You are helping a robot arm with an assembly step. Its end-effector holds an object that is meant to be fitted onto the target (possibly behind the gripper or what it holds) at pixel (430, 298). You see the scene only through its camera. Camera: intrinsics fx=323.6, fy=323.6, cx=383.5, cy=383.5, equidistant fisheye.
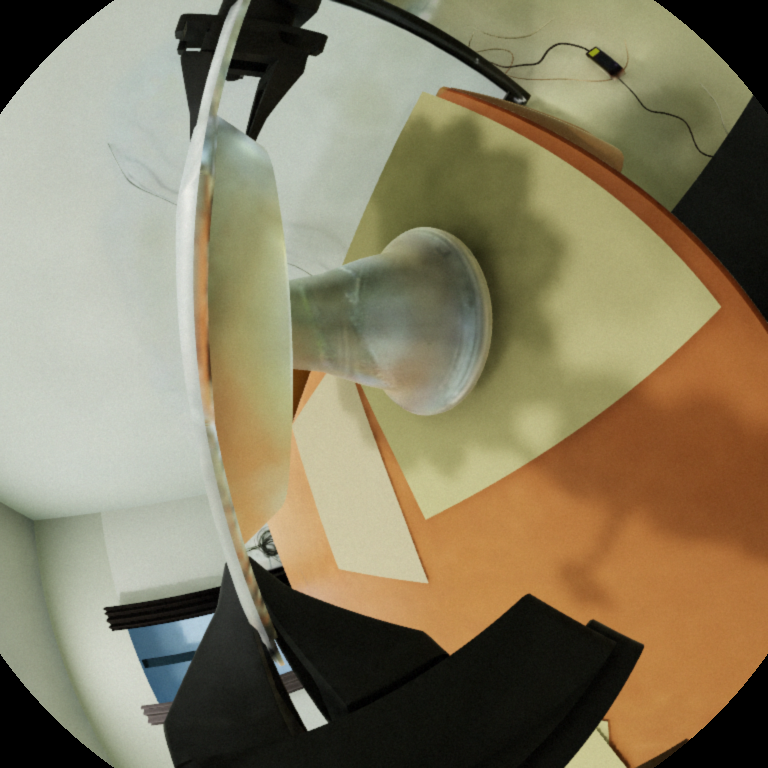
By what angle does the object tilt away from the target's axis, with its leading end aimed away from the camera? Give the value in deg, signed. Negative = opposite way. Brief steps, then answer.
If it were straight, the object would be seen about 49° from end-on
It's seen about 50° from end-on
Its tail end leans 50 - 49 = 1° further from the camera, so its leading end points nearer to the camera
=> -1
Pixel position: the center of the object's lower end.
[418, 321]
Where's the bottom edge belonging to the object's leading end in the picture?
[416, 410]
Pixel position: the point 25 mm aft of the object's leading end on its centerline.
[391, 321]
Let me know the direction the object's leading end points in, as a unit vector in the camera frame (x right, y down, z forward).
[0.83, -0.12, 0.54]
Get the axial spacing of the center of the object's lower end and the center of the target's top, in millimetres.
11.7
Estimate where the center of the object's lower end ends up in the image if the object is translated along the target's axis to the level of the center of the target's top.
[430, 321]
